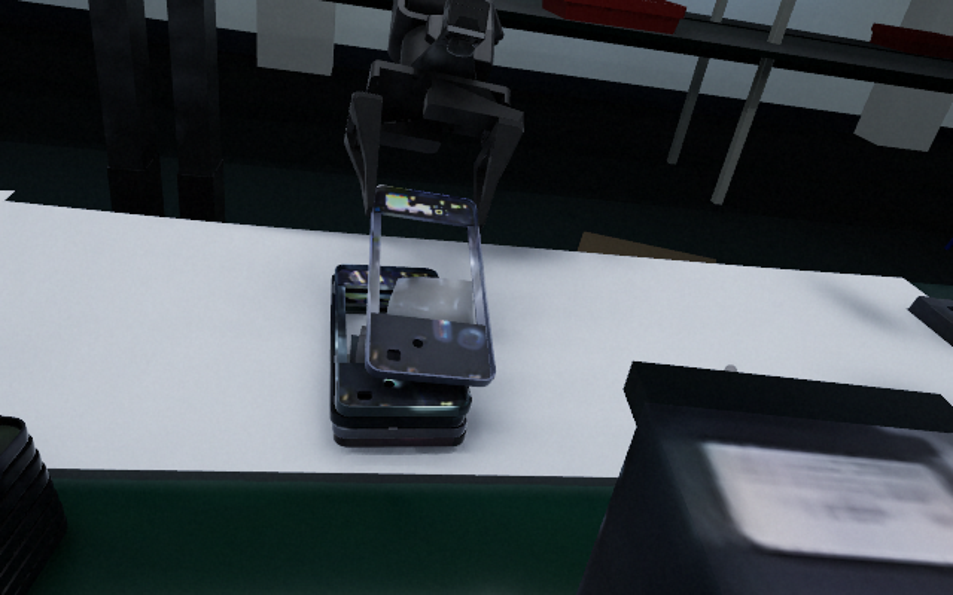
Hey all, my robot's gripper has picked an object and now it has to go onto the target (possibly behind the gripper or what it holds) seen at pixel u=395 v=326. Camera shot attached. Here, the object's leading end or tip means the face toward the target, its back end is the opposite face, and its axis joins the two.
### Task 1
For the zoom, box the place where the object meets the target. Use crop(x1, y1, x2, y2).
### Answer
crop(240, 130, 630, 520)
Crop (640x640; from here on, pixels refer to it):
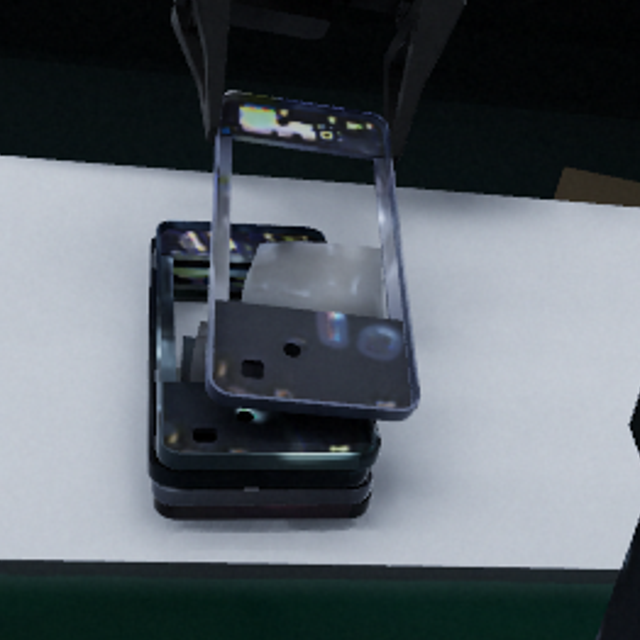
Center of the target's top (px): (254, 322)
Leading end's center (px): (306, 246)
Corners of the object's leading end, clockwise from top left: (216, 100), (383, 126), (417, 425), (203, 406)
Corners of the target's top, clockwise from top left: (154, 219), (323, 228), (387, 457), (155, 456)
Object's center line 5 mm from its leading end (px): (309, 237)
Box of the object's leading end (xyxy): [203, 100, 417, 425]
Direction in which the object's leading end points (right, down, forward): [-0.26, 0.66, 0.71]
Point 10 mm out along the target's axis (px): (257, 301)
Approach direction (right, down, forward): [-0.15, 0.86, 0.49]
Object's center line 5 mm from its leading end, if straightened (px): (308, 235)
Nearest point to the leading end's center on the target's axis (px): (261, 262)
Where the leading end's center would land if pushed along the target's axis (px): (298, 304)
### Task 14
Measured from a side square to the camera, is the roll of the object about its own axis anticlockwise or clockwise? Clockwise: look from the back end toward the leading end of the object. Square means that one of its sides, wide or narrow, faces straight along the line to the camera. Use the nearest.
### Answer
Anticlockwise
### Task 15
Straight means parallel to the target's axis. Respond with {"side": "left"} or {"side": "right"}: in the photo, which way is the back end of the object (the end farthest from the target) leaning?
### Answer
{"side": "right"}
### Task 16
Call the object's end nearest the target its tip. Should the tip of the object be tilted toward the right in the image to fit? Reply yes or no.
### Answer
yes
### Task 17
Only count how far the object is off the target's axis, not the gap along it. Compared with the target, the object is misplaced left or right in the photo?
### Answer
Right
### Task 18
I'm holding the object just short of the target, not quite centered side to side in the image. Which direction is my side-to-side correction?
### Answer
Leftward.
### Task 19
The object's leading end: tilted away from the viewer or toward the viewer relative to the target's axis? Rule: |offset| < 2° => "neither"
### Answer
Away
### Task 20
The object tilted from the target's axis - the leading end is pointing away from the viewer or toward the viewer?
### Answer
Away
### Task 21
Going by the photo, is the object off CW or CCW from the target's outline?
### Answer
It's off 2° CW.
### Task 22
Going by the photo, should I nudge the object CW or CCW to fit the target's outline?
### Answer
Nudge it 2° CCW.
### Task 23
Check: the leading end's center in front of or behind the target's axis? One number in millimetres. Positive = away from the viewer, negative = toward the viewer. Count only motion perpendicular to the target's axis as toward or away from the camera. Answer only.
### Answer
17.7
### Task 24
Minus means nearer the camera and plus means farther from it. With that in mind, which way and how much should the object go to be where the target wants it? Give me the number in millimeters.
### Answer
-17.7 mm
